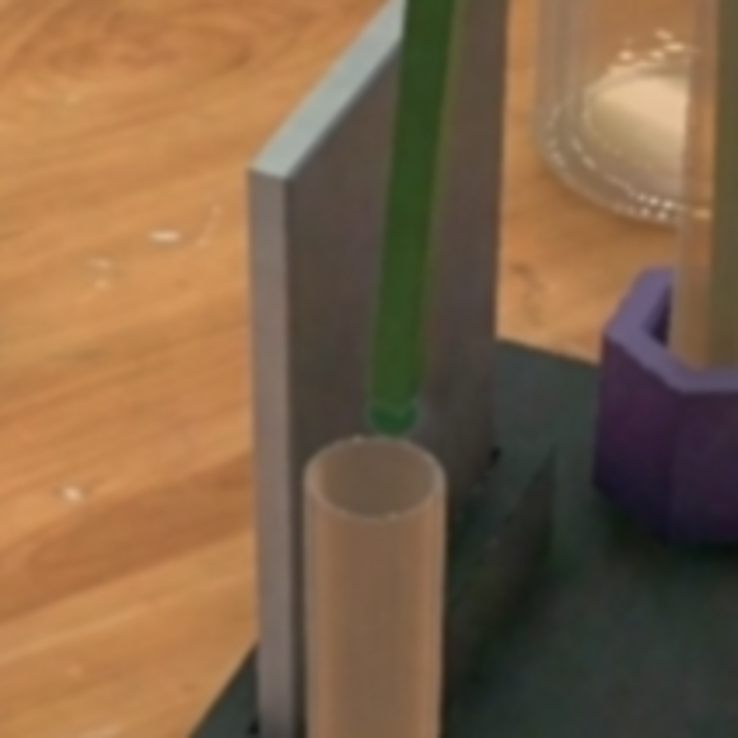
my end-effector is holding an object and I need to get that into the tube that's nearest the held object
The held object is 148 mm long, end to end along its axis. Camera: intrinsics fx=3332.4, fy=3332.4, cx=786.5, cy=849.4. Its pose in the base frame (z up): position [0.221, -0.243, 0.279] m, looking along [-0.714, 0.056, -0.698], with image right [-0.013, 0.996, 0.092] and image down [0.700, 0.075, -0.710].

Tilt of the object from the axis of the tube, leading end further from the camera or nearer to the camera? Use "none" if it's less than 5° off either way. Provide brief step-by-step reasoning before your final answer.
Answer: If it were straight, the object would be seen about 52° from end-on
It's seen about 42° from end-on
Its tail end leans 52 - 42 = 10° nearer to the camera, so its leading end points further from the camera
So: Further

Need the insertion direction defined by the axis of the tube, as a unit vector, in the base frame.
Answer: [0.00, 0.00, -1.00]

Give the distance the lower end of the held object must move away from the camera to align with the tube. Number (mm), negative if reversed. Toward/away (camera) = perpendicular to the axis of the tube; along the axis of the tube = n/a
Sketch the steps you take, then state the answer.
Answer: Leading end at x=390, y=430, tube at x=374, y=477
Gap along the axis ≈ 3.7 mm
Pushed straight in, it lands at x=390, y=463
Its miss has a component of 14.3 px further from the camera
Scale that way ≈ 6.93 px/mm
Offset = 14.3 / 6.93 = 2.1 mm
So: -2.1

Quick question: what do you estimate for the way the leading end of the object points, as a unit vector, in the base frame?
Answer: [-0.18, -0.08, -0.98]

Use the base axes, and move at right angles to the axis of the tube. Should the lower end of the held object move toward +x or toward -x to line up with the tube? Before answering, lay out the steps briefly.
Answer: Move to the right ≈ -1.4 mm, along [-0.09, 1.00, 0.00]
Move further from the camera ≈ -2.1 mm, along [-1.00, -0.09, 0.00]
x: -1.4 × -0.09 + -2.1 × -1.0 = 2.2 mm
So: +x

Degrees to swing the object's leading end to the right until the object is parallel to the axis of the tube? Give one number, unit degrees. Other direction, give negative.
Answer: 4

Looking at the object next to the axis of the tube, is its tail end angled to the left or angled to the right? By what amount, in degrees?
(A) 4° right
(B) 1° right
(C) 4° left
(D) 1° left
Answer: A

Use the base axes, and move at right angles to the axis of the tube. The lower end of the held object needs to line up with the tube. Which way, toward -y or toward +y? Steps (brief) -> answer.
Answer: Move to the right ≈ -1.4 mm, along [-0.09, 1.00, 0.00]
Move further from the camera ≈ -2.1 mm, along [-1.00, -0.09, 0.00]
y: -1.4 × 1.0 + -2.1 × -0.09 = -1.2 mm
So: -y

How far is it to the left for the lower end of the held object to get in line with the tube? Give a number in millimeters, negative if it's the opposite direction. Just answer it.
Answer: 1.4

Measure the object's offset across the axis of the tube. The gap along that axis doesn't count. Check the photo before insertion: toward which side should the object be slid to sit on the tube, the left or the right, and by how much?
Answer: The left, 1.4 mm
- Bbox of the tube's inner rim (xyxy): [315, 441, 433, 514]
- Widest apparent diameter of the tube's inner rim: 119 px
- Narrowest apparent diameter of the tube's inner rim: 73 px
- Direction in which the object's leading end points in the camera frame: [-0.17, 0.57, 0.81]
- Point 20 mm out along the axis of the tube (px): x=375, y=293
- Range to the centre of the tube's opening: 30.3 cm
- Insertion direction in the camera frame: [-0.09, 0.71, 0.70]
